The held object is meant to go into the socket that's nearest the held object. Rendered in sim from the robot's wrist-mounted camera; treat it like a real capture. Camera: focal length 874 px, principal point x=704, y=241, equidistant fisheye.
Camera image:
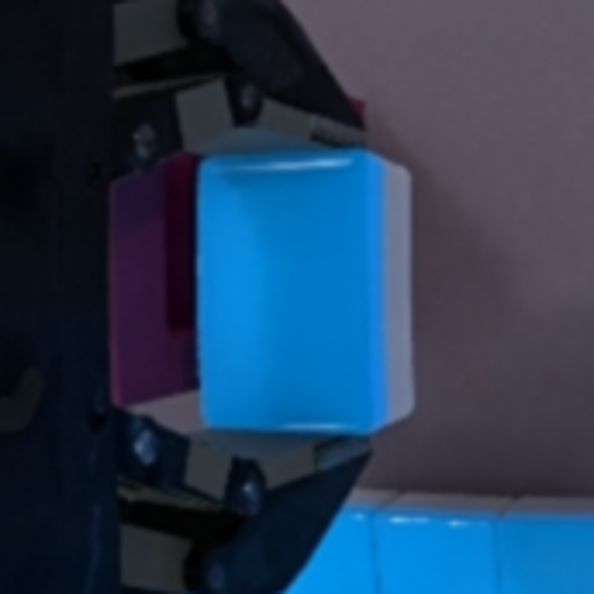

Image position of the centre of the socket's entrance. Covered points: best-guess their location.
x=203, y=208
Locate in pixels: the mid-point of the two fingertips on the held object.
x=308, y=292
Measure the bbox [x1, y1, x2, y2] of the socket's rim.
[167, 72, 240, 339]
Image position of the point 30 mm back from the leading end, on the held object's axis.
x=360, y=291
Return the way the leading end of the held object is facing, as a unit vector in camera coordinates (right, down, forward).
[-1.00, 0.02, -0.03]
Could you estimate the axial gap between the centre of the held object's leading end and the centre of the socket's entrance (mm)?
9.3 mm
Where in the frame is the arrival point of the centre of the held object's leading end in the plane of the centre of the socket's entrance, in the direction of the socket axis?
x=192, y=292
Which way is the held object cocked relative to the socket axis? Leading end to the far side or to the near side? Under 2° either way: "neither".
Near side
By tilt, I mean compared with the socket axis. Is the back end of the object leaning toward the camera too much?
No
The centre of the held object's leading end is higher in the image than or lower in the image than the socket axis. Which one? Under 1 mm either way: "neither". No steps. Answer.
Lower
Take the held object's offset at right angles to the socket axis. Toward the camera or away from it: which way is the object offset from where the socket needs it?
Toward
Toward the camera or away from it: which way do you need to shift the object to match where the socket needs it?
Away
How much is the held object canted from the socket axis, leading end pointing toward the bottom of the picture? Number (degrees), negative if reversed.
0
